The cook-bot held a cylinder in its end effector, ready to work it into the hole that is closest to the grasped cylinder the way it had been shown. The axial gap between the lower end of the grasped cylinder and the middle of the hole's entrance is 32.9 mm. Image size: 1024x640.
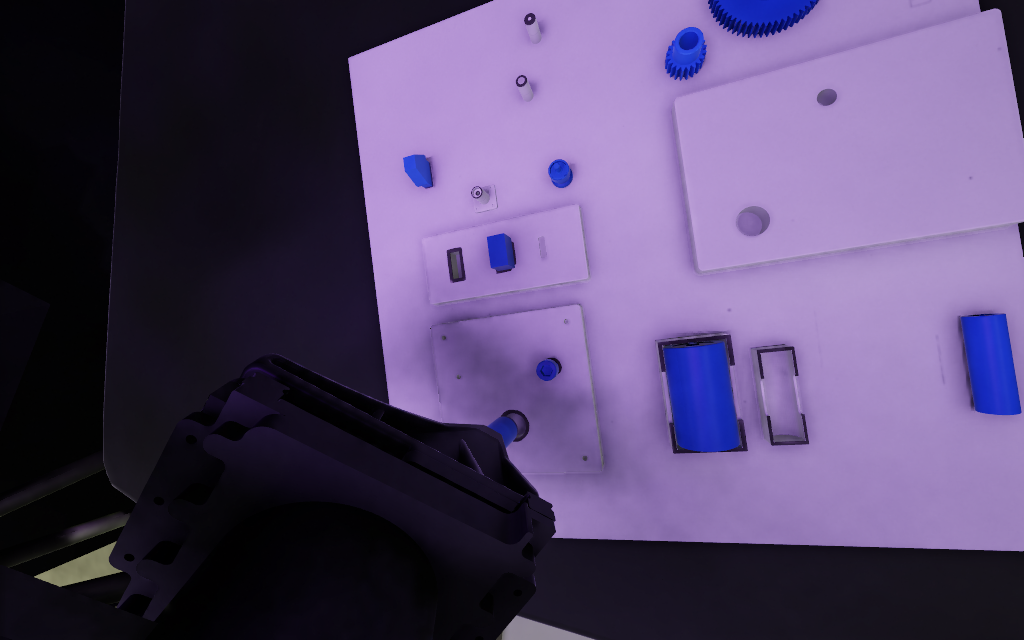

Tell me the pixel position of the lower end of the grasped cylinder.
(505, 429)
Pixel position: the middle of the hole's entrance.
(514, 425)
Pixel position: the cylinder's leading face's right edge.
(518, 430)
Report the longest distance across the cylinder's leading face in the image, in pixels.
27 px
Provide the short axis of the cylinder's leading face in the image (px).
24 px
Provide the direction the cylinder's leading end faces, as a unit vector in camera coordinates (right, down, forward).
[0.31, -0.02, 0.95]
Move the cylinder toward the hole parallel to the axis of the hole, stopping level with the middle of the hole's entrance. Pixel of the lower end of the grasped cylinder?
(520, 415)
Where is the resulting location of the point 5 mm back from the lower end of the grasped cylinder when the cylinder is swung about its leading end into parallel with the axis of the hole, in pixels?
(502, 431)
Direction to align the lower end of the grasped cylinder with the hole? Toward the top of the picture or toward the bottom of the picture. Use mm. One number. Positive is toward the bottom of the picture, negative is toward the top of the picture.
+7.1
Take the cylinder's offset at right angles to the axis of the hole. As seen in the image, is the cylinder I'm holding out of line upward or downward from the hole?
upward
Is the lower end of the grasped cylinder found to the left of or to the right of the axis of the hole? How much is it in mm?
Right, 4.3 mm
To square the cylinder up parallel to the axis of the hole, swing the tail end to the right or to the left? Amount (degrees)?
Right, 1.0°
